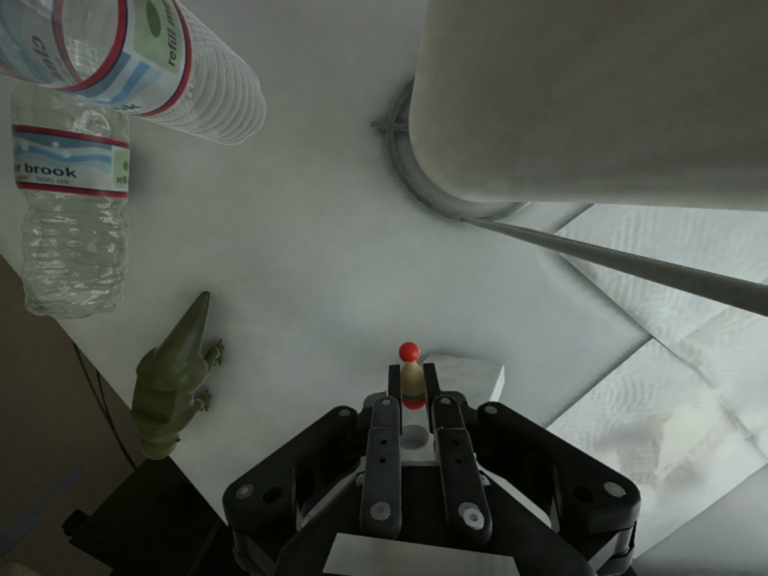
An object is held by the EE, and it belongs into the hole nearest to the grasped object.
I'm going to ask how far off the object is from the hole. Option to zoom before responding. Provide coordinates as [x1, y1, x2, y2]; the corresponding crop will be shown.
[360, 320, 510, 470]
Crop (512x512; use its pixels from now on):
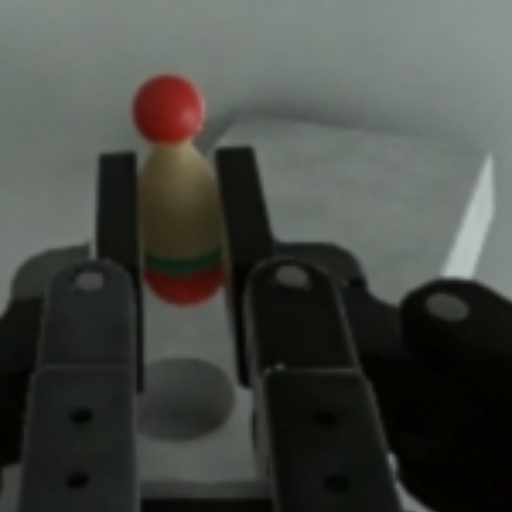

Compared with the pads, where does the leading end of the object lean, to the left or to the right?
right

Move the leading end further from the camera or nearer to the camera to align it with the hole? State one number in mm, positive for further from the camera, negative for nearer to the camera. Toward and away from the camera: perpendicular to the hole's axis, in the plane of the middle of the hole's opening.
+0.5

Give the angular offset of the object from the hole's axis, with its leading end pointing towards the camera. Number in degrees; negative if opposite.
-1
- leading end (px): [185, 285]
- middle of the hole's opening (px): [177, 397]
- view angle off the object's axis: 53°
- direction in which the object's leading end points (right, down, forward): [0.11, 0.95, 0.28]
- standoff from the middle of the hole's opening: 23.0 mm
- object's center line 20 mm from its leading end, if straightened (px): [174, 182]
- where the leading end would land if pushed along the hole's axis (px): [198, 397]
